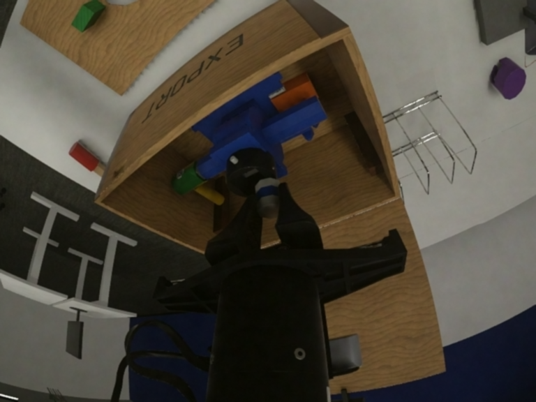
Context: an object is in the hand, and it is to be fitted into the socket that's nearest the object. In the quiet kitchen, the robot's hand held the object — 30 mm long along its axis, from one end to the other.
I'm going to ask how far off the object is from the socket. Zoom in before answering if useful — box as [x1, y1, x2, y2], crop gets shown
[220, 110, 360, 250]
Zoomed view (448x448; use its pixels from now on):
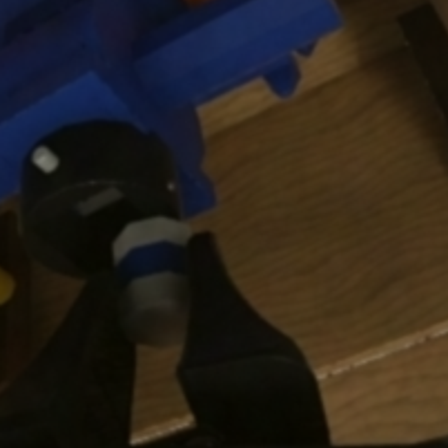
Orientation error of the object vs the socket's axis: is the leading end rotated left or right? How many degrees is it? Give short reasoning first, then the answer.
Leading end at (154, 238)
30 mm back along its center line: (165, 329)
If it were straight, that would be at (164, 330)
The difference has a component of 0.8 px right
At about 3.86 px/mm, that's 0.8 / 3.86 = 0.2 mm
Its rear end leans asin(0.2 / 30) = 0° that way
Final answer: 0 degrees
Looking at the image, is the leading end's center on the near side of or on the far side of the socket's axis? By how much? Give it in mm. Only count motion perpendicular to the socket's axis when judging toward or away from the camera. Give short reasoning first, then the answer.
Leading end at (154, 238), socket at (101, 235)
Gap along the axis ≈ 0.7 mm
Pushed straight in, it lands at (154, 236)
Its miss has a component of 5.4 px to the far side
Scale that way ≈ 2.22 px/mm
Offset = 5.4 / 2.22 = 2.4 mm
Final answer: far side, 2.4 mm
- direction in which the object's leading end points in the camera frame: [-0.09, -0.82, 0.56]
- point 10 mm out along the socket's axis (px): (103, 264)
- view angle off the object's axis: 52 degrees
